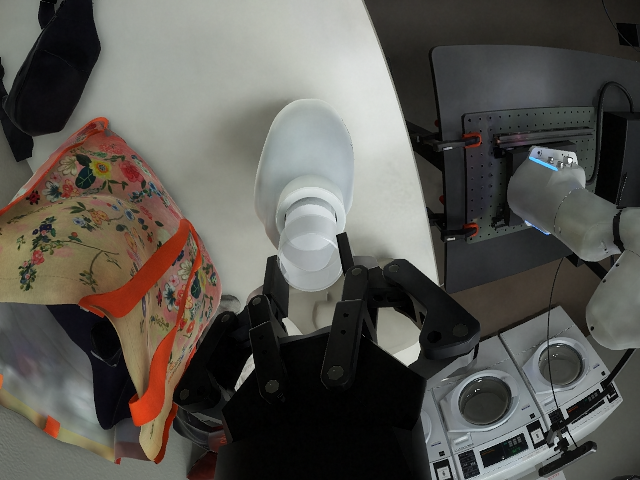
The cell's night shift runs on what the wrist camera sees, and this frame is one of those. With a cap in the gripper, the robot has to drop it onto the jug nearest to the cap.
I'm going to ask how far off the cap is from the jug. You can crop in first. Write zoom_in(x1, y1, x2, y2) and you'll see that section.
zoom_in(250, 180, 350, 280)
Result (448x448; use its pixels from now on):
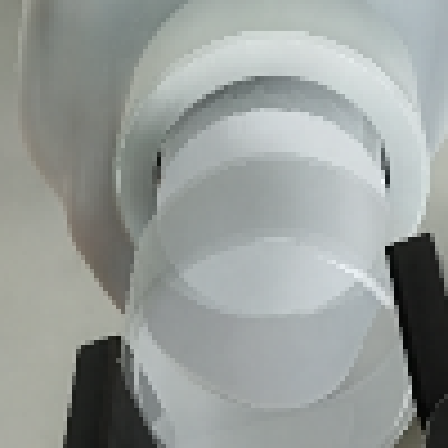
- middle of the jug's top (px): (272, 216)
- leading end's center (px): (276, 289)
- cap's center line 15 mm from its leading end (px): (275, 337)
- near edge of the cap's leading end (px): (270, 152)
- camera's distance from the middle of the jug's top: 22.9 cm
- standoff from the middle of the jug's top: 23.7 mm
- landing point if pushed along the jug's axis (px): (272, 216)
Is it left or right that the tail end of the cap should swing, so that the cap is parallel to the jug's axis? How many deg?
1.9 degrees right
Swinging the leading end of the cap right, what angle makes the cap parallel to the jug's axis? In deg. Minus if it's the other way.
-1.9
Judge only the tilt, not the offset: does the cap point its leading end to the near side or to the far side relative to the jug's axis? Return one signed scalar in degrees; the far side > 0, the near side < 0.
3.5
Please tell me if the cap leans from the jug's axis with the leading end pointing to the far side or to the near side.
far side
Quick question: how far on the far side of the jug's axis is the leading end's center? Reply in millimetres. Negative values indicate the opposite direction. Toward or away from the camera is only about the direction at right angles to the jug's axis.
-0.1
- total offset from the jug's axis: 0.1 mm
